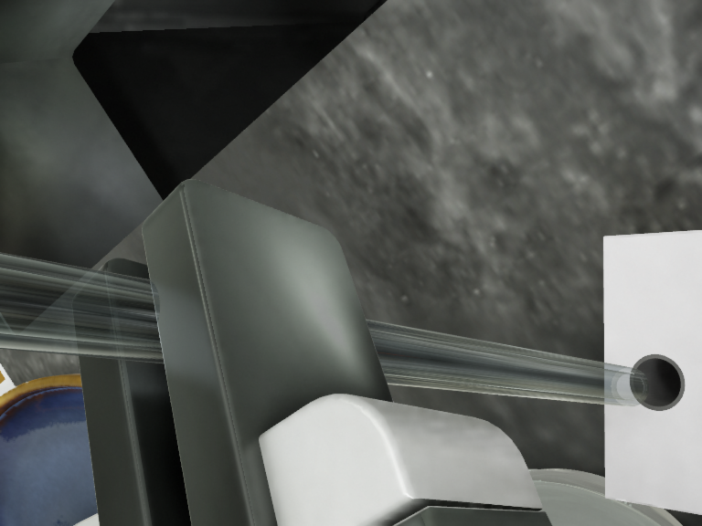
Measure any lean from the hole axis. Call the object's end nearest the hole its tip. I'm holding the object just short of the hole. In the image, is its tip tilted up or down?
Down
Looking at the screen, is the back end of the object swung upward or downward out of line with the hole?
upward
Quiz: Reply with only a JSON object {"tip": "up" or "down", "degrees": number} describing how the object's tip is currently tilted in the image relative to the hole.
{"tip": "down", "degrees": 6}
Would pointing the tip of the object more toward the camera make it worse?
No
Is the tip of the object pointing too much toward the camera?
No
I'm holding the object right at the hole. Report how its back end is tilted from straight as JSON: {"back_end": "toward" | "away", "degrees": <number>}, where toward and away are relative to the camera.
{"back_end": "toward", "degrees": 3}
